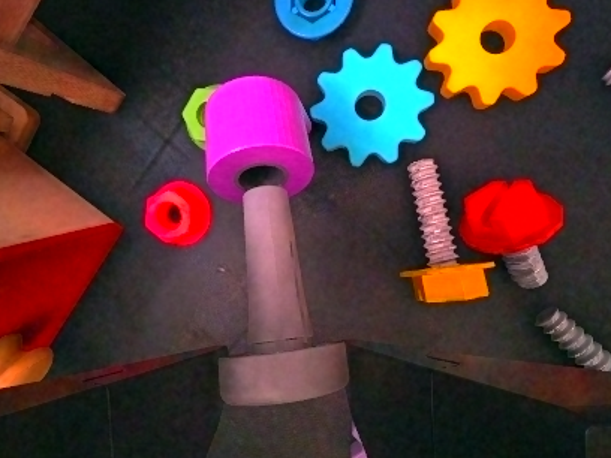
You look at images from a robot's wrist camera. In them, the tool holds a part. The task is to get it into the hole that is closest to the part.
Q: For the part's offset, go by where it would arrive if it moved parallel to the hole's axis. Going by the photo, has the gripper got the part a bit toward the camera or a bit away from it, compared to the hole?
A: A bit toward the camera, 2 mm.

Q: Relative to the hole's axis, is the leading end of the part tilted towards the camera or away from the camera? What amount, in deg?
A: Towards, 5 degrees

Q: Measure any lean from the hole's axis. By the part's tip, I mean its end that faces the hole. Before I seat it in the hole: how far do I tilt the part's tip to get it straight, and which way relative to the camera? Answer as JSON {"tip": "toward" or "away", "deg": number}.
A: {"tip": "away", "deg": 5}

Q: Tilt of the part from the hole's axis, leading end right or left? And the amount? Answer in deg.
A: Right, 1 degree
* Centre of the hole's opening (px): [261, 178]
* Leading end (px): [265, 194]
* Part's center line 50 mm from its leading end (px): [284, 369]
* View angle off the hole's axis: 57 degrees
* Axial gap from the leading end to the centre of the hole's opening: 7 mm
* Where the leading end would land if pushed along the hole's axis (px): [263, 175]
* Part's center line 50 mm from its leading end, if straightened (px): [287, 369]
